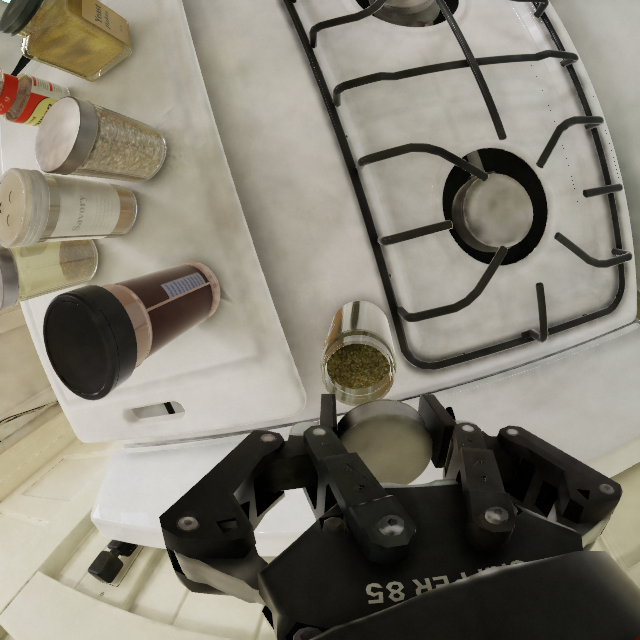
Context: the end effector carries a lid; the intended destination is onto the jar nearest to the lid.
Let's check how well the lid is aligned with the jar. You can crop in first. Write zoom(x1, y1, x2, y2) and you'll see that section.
zoom(270, 330, 470, 530)
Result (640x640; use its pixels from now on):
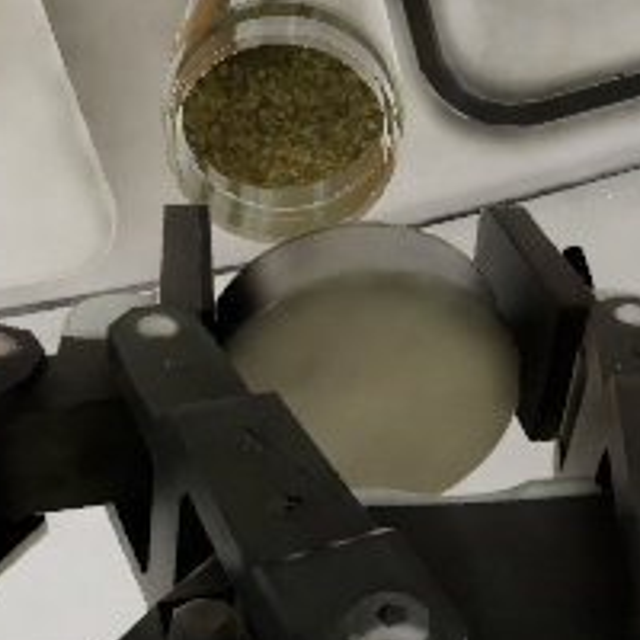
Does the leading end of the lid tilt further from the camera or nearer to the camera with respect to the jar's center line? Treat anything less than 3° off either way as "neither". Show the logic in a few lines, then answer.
If it were straight, the lid would be seen about 37° from end-on
It's seen about 36° from end-on
Its back end leans 37 - 36 = 1° nearer to the camera, so its leading end points further from the camera
Final answer: neither
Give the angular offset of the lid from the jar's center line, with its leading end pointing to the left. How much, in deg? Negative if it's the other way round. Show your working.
Leading end at (352, 352)
10 mm back along its center line: (361, 392)
If it were straight, that would be at (354, 394)
The difference has a component of 7.3 px to the right
At about 7.08 px/mm, that's 7.3 / 7.08 = 1.0 mm
Its back end leans asin(1.0 / 10) = 6° that way, so its leading end points to the left
Final answer: +6
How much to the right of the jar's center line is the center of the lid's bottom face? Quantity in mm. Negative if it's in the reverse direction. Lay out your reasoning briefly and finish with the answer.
Leading end at (352, 352), jar at (281, 145)
Gap along the axis ≈ 34.3 mm
Pushed straight on, it lands at (348, 237)
Its miss has a component of 67.5 px to the right
Scale that way ≈ 5.75 px/mm
Offset = 67.5 / 5.75 = 11.7 mm
Final answer: +11.7
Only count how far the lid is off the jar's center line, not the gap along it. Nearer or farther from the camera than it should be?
farther
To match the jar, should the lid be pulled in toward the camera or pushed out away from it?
Pulled in
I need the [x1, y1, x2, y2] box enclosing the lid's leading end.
[199, 219, 500, 466]
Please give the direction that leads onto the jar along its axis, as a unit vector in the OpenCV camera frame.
[0.14, -0.28, 0.95]
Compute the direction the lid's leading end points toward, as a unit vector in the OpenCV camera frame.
[0.03, -0.24, 0.97]
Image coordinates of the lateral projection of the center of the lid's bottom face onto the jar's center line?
(273, 249)
